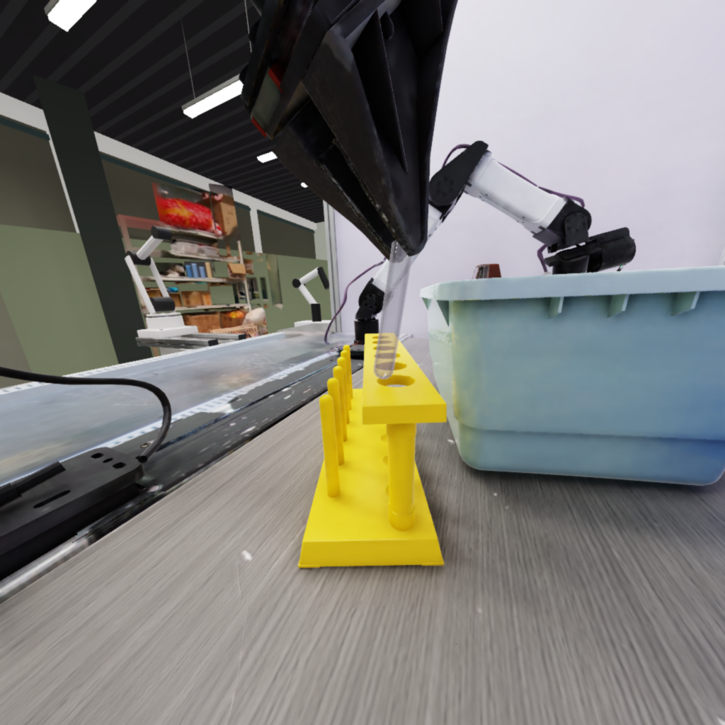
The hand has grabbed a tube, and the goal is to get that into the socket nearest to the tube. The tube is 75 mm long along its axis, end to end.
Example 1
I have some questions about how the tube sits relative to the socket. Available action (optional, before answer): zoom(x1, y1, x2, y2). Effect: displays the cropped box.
zoom(330, 300, 440, 410)
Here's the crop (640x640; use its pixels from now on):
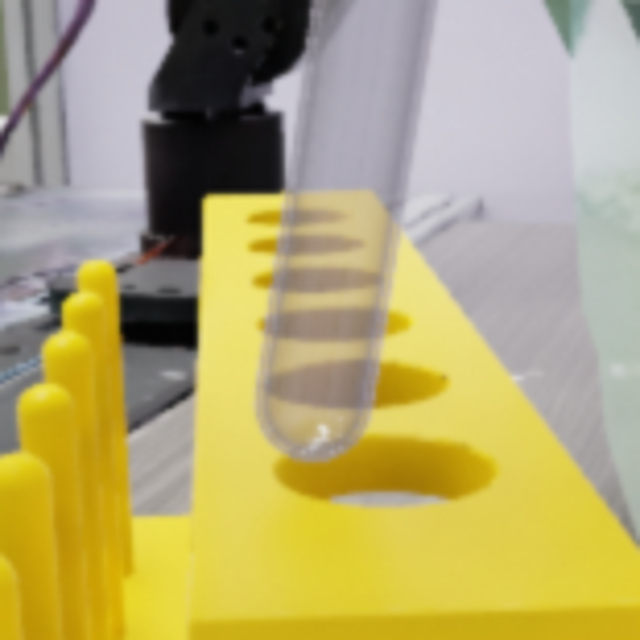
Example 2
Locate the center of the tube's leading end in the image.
(304, 460)
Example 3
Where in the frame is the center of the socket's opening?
(384, 467)
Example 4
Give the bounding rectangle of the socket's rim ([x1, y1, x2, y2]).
[276, 434, 495, 505]
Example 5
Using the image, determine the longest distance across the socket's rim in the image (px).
219 px
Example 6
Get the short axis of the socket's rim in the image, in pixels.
71 px
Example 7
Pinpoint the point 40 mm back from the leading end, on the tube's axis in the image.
(368, 49)
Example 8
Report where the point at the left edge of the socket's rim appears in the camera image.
(275, 468)
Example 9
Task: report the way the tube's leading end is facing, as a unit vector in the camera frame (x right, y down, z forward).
[-0.15, 0.99, 0.08]
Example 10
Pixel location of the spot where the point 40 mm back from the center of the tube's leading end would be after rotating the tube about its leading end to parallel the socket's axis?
(293, 42)
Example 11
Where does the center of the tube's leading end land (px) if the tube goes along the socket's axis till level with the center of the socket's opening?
(304, 481)
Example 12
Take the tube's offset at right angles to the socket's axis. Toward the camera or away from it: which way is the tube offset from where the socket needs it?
Toward
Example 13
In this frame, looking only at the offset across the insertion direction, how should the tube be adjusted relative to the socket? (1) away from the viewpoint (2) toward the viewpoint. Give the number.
1
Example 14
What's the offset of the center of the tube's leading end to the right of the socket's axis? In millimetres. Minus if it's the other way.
-7.9
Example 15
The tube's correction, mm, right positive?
7.9 mm
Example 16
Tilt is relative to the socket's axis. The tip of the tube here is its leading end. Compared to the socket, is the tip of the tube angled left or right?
Left.
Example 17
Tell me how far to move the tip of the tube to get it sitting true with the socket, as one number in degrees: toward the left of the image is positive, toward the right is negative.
-10°
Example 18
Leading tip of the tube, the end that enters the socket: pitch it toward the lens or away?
Away
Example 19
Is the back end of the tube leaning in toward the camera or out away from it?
away
